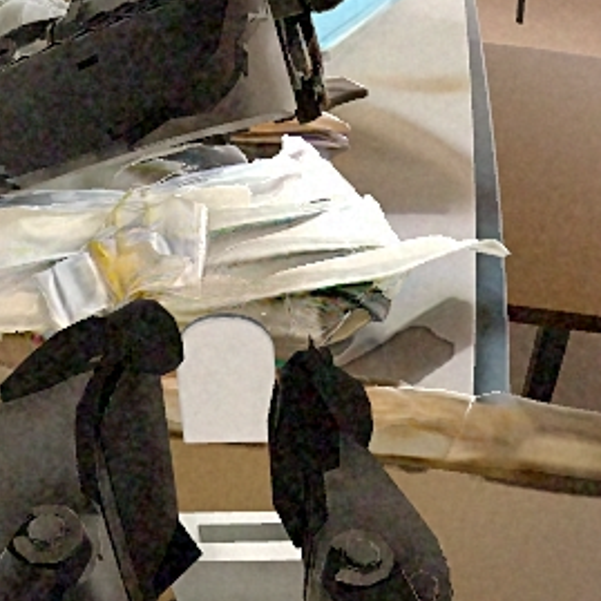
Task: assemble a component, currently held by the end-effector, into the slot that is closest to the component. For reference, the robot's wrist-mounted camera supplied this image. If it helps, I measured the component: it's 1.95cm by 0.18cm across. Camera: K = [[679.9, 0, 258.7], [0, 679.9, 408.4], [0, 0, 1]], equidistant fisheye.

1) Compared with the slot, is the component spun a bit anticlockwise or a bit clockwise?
anticlockwise
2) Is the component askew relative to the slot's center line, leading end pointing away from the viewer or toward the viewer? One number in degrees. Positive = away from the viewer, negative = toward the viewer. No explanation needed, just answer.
7
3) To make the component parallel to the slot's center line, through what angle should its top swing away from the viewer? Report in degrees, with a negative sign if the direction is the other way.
7
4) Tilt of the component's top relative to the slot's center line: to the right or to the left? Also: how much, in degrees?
Right, 4°
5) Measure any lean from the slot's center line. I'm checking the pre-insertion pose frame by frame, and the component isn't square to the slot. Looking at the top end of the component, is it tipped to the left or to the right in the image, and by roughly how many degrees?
To the right, about 4°
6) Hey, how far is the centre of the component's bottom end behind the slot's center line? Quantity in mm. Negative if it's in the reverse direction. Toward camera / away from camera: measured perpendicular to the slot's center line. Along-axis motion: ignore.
5.7
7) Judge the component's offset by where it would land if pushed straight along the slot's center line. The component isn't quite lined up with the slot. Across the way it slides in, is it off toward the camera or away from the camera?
away
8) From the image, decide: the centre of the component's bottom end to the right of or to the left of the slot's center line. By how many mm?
Right, 1.0 mm
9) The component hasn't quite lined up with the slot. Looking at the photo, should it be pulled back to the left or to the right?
It should be pulled back to the left.
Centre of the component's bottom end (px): (229, 439)
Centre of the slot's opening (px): (243, 532)
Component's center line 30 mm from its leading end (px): (224, 343)
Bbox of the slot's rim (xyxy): [195, 522, 291, 542]
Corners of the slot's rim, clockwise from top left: (197, 524), (291, 522), (291, 541), (195, 542)
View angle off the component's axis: 35°
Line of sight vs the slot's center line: 34°
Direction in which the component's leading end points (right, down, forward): [-0.01, 0.61, 0.79]
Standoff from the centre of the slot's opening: 27.9 mm
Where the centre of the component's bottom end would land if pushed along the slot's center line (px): (243, 513)
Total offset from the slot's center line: 5.8 mm
